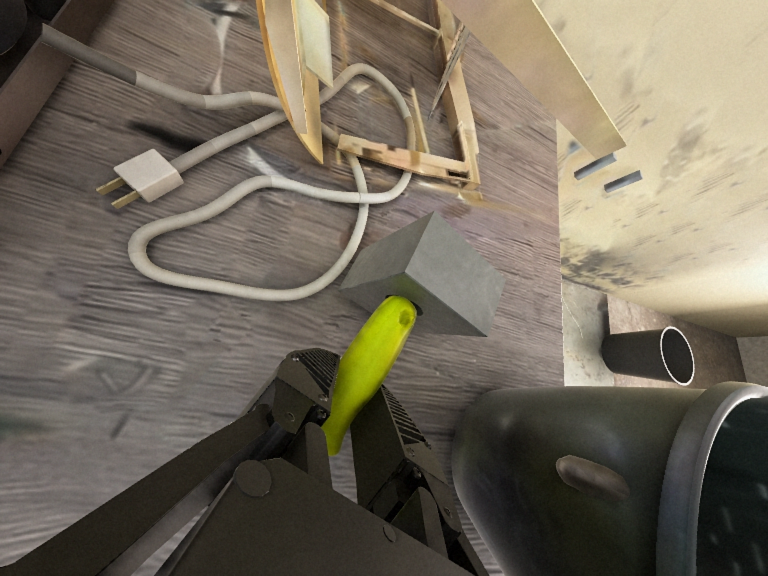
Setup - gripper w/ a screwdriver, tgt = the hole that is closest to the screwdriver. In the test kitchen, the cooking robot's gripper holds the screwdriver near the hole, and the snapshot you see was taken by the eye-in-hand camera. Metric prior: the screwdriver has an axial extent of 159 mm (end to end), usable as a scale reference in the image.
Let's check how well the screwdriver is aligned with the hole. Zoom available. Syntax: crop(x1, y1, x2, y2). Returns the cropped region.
crop(300, 240, 530, 470)
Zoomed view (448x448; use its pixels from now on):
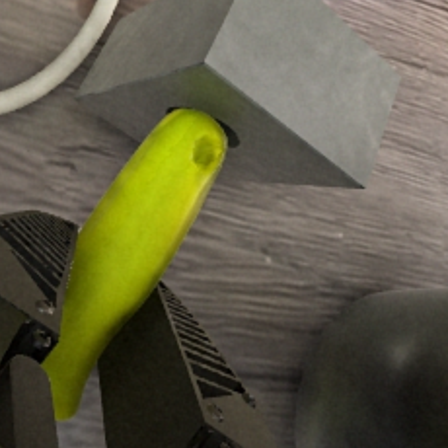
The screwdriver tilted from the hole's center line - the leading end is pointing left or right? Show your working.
Leading end at (206, 118)
50 mm back along its center line: (115, 260)
If it were straight, that would be at (135, 272)
The difference has a component of 22.3 px left
At about 3.59 px/mm, that's 22.3 / 3.59 = 6.2 mm
Its rear end leans asin(6.2 / 50) = 7° that way, so its leading end points right
So: Right
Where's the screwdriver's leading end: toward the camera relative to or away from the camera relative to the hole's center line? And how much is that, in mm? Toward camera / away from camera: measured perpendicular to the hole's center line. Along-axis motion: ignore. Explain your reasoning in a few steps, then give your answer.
Leading end at (206, 118), hole at (202, 127)
Gap along the axis ≈ 0.7 mm
Pushed straight in, it lands at (207, 116)
Its miss has a component of 11.9 px toward the camera
Scale that way ≈ 1.05 px/mm
Offset = 11.9 / 1.05 = 11.3 mm
So: 11.3 mm toward
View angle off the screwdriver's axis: 72°
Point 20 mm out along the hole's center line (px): (177, 181)
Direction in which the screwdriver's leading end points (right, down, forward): [0.54, -0.79, 0.31]
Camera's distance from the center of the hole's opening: 16.9 cm
